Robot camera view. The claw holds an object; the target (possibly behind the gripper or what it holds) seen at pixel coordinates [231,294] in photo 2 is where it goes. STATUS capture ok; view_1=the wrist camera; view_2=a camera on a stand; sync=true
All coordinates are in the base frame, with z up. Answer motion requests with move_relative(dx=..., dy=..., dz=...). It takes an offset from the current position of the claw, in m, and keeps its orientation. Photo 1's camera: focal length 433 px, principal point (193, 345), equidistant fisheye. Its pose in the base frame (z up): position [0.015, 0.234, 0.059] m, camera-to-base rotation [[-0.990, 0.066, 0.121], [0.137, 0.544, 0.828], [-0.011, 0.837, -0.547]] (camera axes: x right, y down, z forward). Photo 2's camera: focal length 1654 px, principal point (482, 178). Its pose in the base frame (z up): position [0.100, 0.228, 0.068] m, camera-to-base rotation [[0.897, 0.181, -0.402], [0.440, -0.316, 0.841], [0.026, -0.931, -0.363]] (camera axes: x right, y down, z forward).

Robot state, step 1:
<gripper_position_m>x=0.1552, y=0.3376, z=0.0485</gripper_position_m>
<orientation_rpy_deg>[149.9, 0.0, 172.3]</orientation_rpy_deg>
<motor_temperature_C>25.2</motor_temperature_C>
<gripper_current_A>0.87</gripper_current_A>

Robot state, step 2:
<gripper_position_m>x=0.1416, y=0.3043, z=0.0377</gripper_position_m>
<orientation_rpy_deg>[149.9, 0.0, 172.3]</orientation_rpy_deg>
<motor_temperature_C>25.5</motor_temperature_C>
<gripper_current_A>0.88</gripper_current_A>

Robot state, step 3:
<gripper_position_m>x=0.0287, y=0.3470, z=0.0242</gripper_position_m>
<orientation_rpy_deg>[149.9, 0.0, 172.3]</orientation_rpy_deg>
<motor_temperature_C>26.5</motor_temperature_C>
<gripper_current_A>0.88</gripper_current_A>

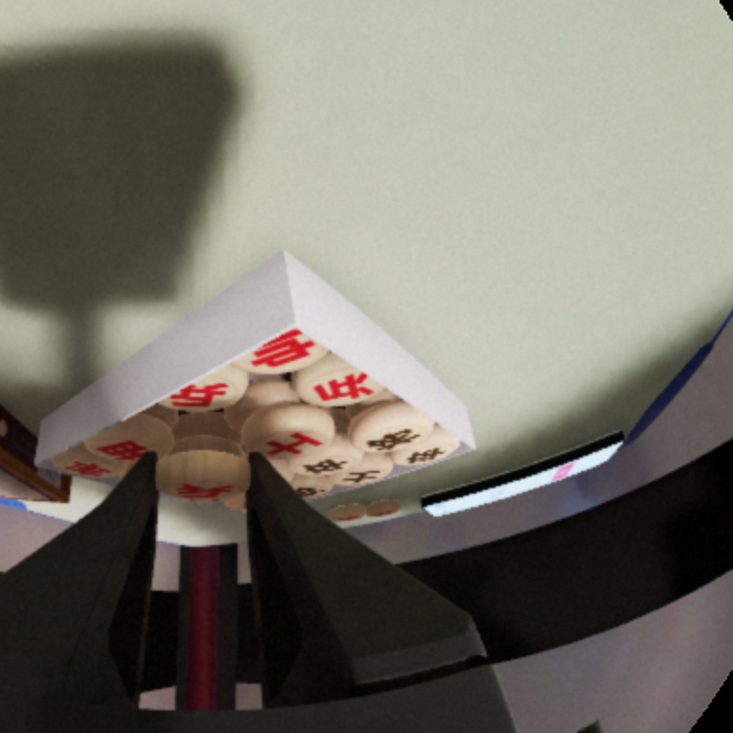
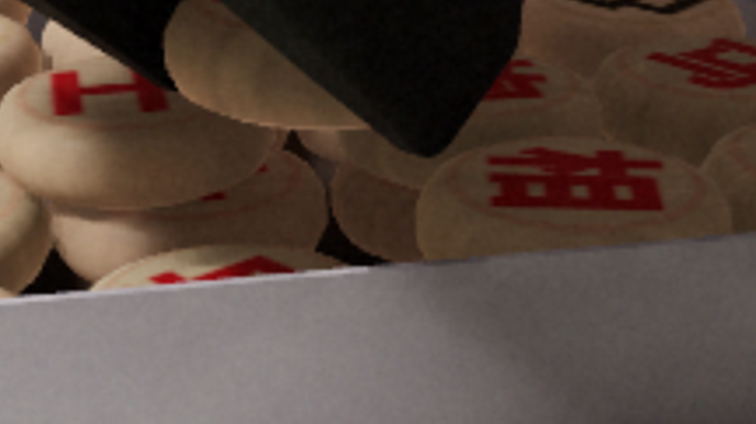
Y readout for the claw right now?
0.3470 m

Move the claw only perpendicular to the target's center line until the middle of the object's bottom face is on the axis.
move_relative(dx=0.0001, dy=-0.0147, dz=0.0000)
